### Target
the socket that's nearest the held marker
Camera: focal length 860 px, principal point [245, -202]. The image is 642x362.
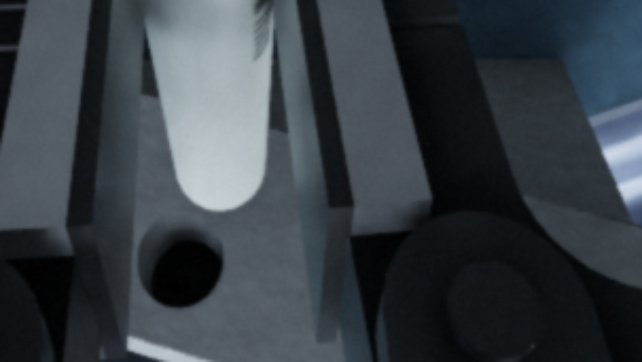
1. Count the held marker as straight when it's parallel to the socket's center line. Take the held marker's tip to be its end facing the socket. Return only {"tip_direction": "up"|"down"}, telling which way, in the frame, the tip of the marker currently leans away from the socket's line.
{"tip_direction": "down"}
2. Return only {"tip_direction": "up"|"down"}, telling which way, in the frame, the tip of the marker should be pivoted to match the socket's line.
{"tip_direction": "up"}
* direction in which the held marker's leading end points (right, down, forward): [0.00, 0.64, 0.77]
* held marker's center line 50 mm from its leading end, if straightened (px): [210, 56]
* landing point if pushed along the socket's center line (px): [224, 208]
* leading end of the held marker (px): [220, 163]
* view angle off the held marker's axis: 17°
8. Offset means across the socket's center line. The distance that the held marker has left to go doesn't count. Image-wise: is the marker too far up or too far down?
Too far up
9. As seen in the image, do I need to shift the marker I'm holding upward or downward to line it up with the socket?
downward
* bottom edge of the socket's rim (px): [178, 308]
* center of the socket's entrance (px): [180, 258]
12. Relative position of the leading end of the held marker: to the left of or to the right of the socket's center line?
right
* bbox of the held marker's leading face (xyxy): [175, 118, 265, 211]
